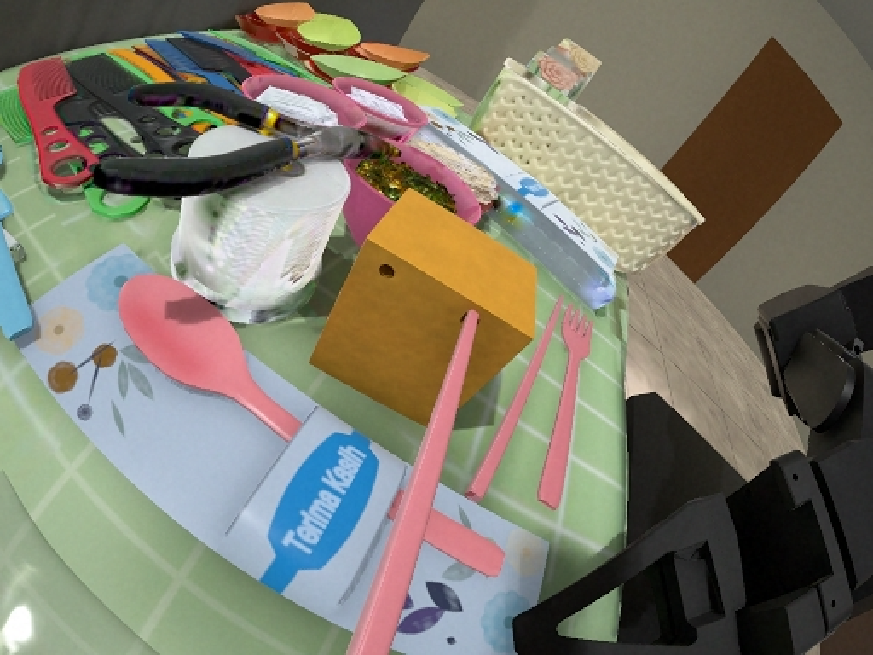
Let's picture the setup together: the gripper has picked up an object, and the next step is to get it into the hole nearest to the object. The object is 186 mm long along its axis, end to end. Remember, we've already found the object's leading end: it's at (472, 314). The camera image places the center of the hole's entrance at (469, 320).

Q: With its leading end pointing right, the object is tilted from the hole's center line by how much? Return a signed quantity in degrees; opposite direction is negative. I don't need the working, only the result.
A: 1.3
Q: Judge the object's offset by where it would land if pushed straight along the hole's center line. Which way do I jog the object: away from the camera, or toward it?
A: away
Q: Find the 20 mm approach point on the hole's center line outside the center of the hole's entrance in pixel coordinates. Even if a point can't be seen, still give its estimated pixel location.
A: (457, 369)
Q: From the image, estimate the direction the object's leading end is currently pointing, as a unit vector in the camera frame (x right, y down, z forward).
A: [0.24, -0.61, 0.76]
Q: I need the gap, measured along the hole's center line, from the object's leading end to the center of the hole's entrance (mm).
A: 0.3
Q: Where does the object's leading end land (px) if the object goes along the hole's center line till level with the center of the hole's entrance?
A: (472, 314)
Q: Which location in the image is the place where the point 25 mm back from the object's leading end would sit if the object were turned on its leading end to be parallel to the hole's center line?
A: (457, 377)
